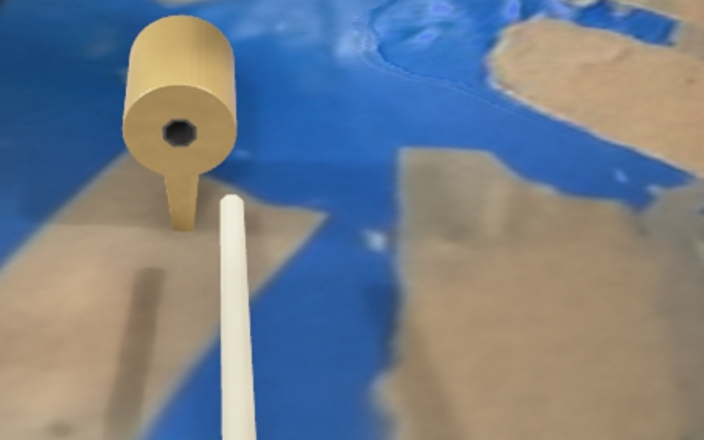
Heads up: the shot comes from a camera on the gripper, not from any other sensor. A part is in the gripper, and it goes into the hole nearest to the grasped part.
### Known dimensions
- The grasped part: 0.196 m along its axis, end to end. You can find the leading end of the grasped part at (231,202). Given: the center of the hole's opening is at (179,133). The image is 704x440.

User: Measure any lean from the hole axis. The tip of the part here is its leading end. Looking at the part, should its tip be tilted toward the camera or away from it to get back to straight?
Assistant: toward
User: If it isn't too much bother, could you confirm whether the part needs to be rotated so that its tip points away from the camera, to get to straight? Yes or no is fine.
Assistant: No
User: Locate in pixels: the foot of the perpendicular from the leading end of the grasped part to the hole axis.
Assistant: (178,176)
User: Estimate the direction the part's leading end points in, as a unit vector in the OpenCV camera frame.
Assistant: [0.00, -0.66, 0.75]
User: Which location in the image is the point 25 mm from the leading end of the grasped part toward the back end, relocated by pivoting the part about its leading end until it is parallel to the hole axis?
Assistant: (233,268)
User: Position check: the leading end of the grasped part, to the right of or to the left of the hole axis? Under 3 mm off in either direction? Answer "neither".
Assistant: right
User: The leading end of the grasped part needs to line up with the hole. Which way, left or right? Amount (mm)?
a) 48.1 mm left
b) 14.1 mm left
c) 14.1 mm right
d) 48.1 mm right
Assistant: b
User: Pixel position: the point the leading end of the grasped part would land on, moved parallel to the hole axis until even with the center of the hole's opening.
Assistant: (230,158)
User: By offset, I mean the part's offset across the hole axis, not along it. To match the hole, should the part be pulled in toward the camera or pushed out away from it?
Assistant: Pulled in
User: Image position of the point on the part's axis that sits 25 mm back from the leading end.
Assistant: (233,260)
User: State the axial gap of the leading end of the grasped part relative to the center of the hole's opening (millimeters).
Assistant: 18.9 mm
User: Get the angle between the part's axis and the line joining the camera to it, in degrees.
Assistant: 35°
